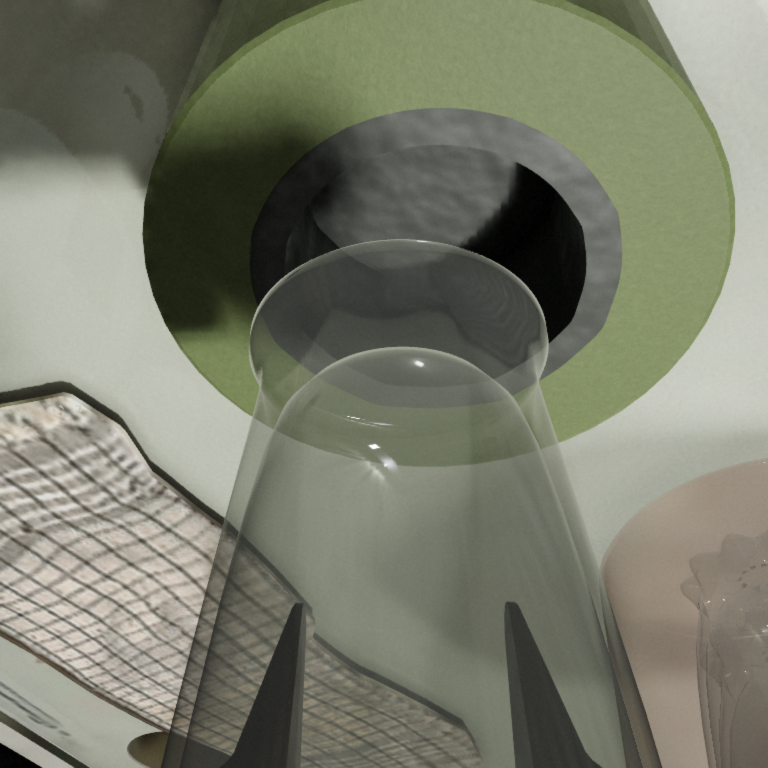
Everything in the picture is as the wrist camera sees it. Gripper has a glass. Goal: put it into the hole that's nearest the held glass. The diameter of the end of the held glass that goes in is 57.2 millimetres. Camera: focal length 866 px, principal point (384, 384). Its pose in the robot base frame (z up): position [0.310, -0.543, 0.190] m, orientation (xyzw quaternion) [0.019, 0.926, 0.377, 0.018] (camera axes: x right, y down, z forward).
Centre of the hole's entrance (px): (434, 282)
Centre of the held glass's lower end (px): (398, 340)
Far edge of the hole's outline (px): (434, 389)
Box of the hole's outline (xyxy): [284, 145, 586, 386]
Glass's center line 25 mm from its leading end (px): (400, 447)
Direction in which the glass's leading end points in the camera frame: [-0.01, -0.79, 0.61]
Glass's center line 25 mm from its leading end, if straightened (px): (397, 435)
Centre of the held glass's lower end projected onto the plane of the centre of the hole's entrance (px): (398, 303)

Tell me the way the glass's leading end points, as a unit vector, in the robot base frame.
[0.02, -0.14, -0.99]

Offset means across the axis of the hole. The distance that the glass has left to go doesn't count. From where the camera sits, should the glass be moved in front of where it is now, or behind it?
in front

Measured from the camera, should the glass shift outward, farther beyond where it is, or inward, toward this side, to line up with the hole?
Inward

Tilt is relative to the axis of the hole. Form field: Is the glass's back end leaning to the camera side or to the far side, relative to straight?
The back end leans 8° to the far side.

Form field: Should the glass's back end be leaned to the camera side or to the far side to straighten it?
The back end should be leaned 8° to the camera side.

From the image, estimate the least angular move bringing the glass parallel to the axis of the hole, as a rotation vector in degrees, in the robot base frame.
[8, 1, 0]

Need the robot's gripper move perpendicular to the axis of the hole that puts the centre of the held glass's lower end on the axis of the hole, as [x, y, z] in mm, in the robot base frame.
[-7.4, -5.3, 0.0]

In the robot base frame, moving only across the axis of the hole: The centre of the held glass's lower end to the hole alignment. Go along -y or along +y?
-y

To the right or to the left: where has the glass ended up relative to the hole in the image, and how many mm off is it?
To the left, 7 mm

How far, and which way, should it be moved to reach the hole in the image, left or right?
7 mm right

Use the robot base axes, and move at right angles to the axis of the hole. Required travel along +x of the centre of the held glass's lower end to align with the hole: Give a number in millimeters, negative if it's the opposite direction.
-7

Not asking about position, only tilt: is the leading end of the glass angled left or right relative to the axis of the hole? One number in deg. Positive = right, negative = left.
-1

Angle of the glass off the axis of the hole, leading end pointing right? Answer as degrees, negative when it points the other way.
-1
